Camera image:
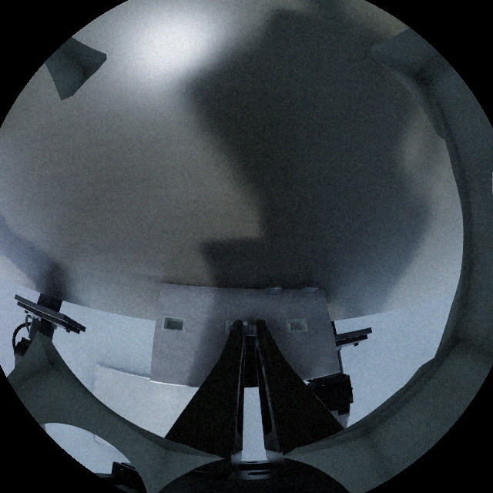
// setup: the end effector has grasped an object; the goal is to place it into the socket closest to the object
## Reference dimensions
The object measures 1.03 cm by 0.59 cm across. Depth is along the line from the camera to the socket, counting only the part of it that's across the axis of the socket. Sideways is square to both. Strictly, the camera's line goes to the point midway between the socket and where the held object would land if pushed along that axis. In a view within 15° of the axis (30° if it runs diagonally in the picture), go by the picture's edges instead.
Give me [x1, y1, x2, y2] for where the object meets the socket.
[200, 280, 300, 380]
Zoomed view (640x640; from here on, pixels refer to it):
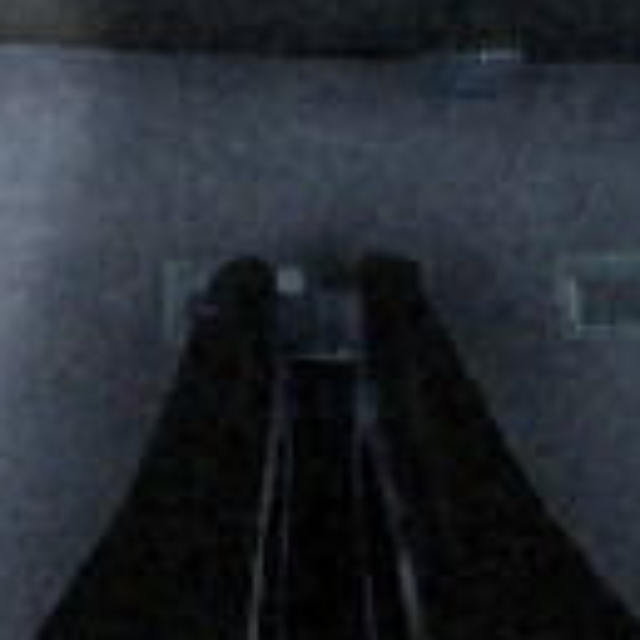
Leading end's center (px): [315, 328]
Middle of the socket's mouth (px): [241, 306]
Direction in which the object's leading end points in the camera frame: [0.00, 0.44, 0.90]
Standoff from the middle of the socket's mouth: 3.5 mm
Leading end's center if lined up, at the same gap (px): [246, 297]
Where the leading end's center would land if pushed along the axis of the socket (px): [308, 336]

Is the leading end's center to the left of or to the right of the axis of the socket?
Right

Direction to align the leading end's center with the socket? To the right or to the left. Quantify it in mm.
Left, 6.8 mm

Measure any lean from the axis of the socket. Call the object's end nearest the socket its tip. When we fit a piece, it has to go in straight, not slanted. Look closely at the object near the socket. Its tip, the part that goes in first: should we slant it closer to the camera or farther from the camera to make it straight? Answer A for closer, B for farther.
A

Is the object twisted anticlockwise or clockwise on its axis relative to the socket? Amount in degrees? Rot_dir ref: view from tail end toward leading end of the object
Clockwise, 2°
